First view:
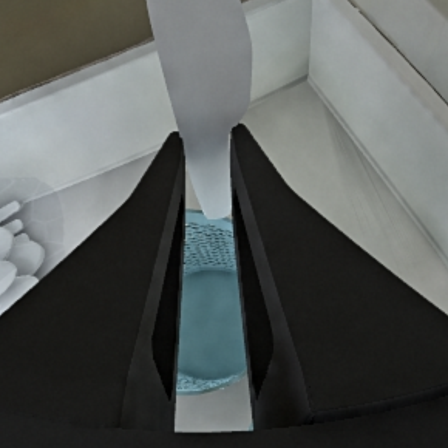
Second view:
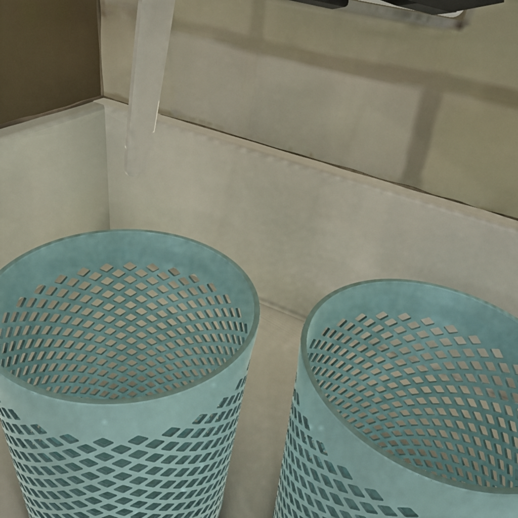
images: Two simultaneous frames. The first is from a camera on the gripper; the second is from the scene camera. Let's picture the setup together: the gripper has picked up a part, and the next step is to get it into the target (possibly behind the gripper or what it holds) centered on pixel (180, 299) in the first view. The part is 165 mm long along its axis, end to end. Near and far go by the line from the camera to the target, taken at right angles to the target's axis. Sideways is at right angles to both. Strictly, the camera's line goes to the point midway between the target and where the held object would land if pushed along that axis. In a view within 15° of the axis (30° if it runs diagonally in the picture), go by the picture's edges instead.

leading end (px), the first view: (218, 216)
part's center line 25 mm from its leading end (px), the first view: (216, 202)
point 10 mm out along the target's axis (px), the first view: (176, 295)
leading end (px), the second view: (134, 175)
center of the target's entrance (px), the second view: (125, 297)
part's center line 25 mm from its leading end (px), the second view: (143, 110)
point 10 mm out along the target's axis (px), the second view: (124, 273)
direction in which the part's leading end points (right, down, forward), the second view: [-0.25, 0.79, 0.56]
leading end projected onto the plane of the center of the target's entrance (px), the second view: (135, 239)
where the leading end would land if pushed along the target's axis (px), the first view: (224, 235)
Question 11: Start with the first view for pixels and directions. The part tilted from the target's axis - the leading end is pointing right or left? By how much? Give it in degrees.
1° left
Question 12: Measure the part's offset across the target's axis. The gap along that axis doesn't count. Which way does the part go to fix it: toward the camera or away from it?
Toward the camera, 16 mm.
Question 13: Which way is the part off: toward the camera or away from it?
Away from the camera, 16 mm.
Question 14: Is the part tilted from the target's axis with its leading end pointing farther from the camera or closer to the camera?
farther
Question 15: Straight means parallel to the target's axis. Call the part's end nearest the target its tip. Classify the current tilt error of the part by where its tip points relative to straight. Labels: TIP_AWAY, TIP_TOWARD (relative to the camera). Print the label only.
TIP_AWAY
